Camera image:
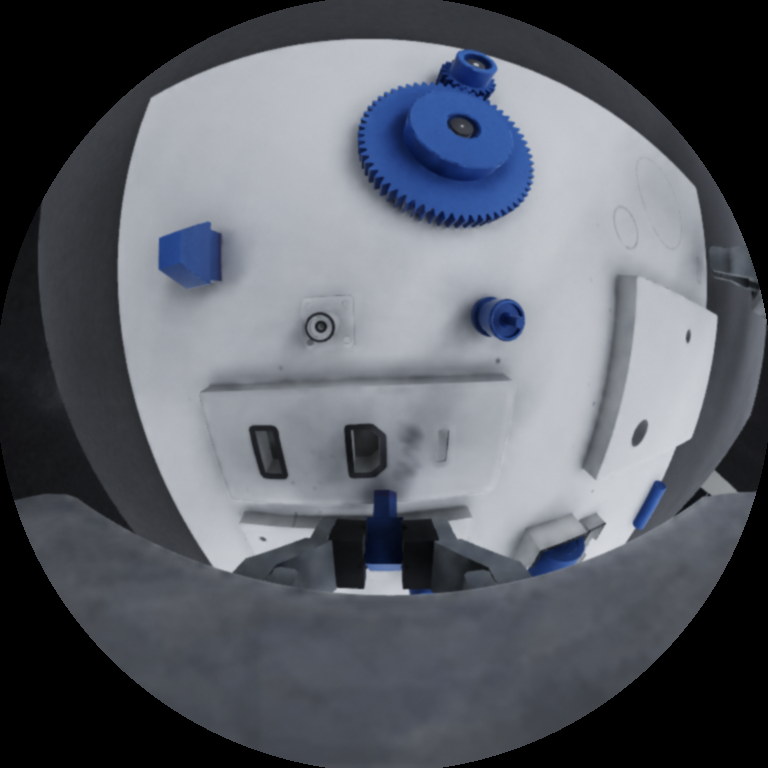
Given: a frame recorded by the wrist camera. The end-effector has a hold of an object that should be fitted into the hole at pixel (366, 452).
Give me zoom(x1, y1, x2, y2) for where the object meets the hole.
zoom(260, 350, 520, 610)
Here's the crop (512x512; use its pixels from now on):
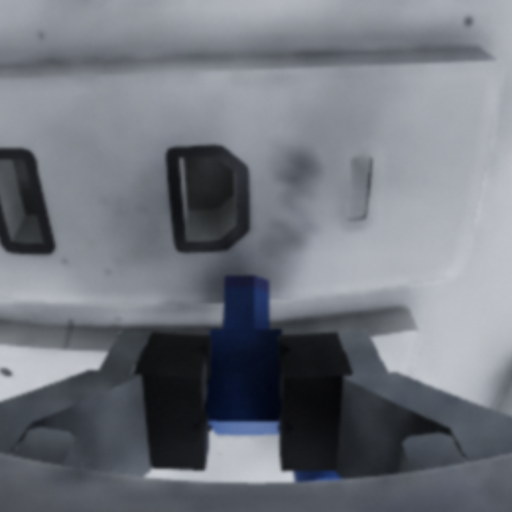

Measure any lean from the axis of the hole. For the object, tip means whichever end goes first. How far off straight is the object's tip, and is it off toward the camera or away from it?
26°, toward the camera

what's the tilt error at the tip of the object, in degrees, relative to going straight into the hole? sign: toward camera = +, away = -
+26°
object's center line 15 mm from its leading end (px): [247, 366]

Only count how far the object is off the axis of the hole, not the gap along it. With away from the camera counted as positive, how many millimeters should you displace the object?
-19.2 mm

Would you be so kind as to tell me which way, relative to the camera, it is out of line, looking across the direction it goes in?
Away from the camera
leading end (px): [248, 292]
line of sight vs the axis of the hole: 32°
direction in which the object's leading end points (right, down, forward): [0.01, -0.69, 0.72]
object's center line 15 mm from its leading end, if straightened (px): [254, 349]

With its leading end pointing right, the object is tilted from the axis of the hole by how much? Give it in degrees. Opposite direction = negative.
5

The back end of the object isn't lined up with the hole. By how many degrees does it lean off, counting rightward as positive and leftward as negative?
-5°
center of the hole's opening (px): [209, 201]
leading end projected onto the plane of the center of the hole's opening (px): [246, 279]
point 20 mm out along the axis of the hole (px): [210, 272]
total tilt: 26°
